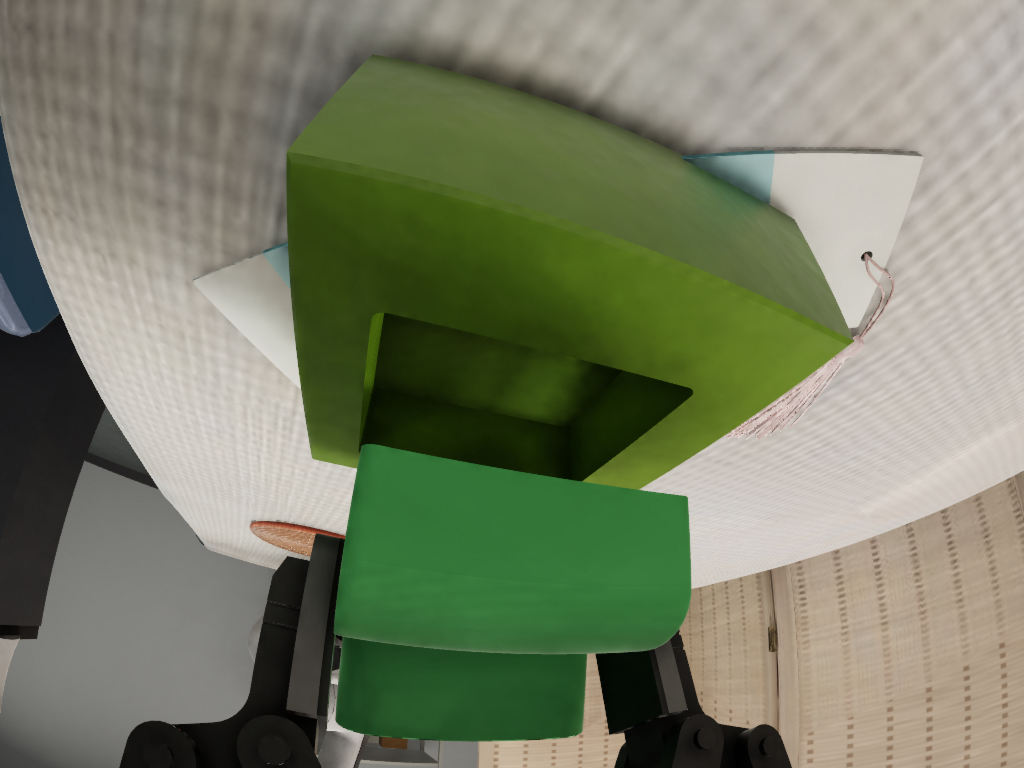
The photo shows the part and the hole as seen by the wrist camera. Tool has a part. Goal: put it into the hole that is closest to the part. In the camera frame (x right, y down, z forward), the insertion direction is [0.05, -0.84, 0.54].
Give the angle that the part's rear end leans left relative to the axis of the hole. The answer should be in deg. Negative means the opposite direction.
1

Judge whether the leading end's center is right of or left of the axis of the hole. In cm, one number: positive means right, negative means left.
-0.02

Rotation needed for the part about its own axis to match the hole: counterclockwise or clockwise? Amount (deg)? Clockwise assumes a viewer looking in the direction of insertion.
Counterclockwise, 2°

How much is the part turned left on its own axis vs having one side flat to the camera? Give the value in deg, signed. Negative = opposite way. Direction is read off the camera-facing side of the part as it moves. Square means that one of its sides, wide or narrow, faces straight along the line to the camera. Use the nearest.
-17

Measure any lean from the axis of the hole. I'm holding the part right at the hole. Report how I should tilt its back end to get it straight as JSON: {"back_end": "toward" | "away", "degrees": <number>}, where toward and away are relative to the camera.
{"back_end": "toward", "degrees": 4}

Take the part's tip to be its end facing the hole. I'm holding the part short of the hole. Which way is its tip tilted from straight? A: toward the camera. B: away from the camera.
A

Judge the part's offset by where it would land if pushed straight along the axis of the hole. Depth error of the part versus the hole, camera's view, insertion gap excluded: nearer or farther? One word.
farther

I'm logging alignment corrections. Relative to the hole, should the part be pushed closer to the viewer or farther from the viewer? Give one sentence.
It should be pushed closer to the viewer.

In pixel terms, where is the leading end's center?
(493, 512)

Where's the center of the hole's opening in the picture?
(500, 429)

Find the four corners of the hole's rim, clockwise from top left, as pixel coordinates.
(372, 309), (698, 390), (568, 491), (358, 454)

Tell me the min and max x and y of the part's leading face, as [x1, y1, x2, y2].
[352, 441, 693, 544]

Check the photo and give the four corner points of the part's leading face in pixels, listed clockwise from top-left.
(362, 441), (693, 496), (559, 544), (352, 513)

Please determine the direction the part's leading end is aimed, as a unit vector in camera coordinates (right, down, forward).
[0.06, -0.87, 0.48]

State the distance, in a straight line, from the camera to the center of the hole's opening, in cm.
11.1 cm

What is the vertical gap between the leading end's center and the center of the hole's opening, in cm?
1.89 cm

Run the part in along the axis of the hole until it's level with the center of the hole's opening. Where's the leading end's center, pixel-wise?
(498, 439)

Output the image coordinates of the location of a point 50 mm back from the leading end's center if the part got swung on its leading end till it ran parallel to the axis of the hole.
(479, 729)

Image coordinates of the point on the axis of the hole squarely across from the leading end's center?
(494, 505)
